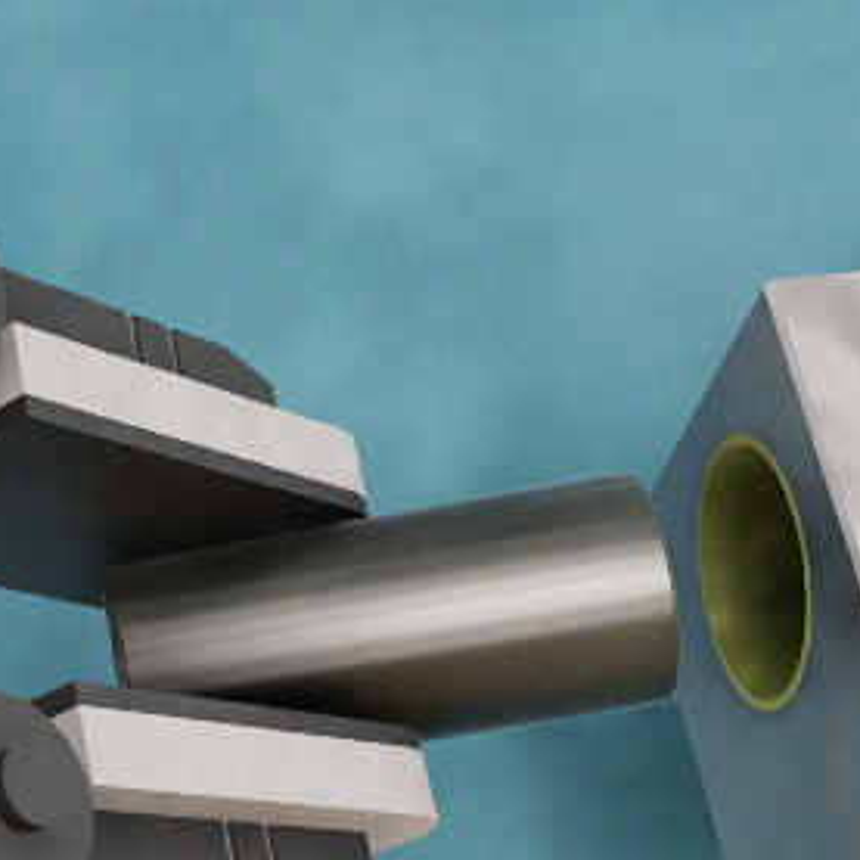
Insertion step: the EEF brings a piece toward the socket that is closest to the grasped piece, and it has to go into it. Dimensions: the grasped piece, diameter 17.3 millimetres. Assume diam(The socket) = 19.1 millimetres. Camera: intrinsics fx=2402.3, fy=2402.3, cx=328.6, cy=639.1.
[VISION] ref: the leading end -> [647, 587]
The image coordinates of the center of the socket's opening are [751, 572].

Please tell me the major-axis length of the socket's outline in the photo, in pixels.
258

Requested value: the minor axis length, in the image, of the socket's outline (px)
100

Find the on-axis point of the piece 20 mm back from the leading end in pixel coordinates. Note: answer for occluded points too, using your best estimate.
[381, 632]

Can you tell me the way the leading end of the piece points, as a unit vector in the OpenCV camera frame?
[0.98, -0.17, 0.10]

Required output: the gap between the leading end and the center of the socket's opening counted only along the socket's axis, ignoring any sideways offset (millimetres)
8

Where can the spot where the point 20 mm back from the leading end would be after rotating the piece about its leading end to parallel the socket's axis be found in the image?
[385, 619]

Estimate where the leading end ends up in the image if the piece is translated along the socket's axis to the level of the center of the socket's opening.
[746, 574]

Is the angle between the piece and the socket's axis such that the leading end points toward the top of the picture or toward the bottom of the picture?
up

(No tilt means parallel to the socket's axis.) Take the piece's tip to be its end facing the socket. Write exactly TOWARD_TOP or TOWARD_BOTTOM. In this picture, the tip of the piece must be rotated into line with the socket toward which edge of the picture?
TOWARD_BOTTOM

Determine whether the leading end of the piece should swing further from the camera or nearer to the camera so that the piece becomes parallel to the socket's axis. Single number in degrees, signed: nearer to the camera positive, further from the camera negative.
-6.6

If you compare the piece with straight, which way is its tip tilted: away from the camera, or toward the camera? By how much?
Toward the camera, 6.6 degrees
